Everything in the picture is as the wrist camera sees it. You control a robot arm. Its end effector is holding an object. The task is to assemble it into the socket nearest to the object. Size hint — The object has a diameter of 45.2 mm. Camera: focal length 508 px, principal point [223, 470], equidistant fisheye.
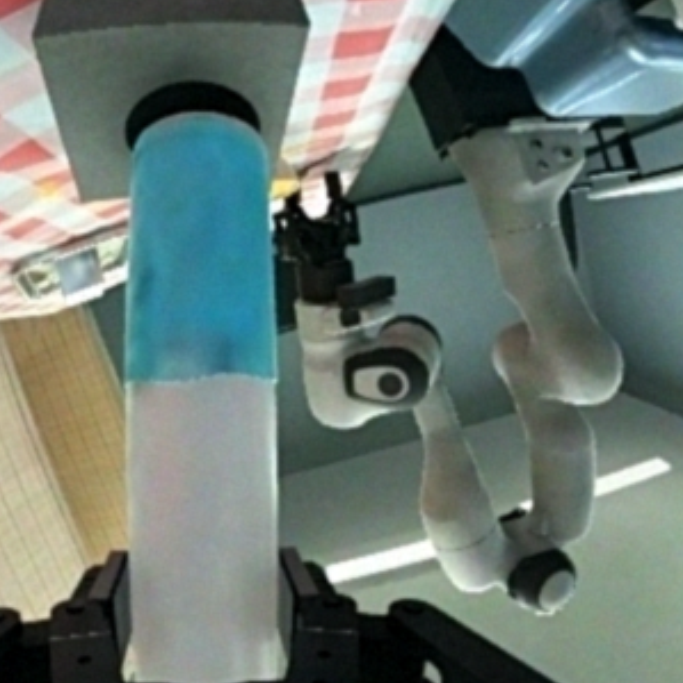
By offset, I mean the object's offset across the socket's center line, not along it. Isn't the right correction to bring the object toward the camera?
Yes

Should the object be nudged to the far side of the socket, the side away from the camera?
No

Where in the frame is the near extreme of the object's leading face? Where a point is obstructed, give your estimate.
[196, 108]

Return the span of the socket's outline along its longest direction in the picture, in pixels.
136 px

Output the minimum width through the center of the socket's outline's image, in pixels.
90 px

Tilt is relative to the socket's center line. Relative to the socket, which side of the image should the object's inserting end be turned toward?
Left

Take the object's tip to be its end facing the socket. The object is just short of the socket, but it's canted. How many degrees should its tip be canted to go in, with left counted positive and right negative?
+3°

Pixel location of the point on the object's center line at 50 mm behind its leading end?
[199, 275]

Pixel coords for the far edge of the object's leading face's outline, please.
[201, 178]

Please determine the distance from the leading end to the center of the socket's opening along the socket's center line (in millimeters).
3.5 mm

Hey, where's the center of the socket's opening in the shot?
[192, 130]

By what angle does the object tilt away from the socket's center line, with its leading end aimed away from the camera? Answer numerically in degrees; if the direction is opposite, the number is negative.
-7

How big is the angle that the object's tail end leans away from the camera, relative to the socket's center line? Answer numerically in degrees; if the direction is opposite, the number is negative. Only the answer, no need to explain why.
7

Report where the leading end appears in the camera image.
[199, 146]

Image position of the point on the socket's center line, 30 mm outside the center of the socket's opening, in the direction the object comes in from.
[196, 196]

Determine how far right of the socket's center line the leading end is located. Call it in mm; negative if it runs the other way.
2.1

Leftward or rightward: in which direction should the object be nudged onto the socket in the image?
Leftward

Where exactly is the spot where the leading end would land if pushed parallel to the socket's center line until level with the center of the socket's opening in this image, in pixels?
[199, 140]

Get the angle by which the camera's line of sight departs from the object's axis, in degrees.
54 degrees

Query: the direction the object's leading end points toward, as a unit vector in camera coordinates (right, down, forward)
[-0.02, -1.00, 0.00]
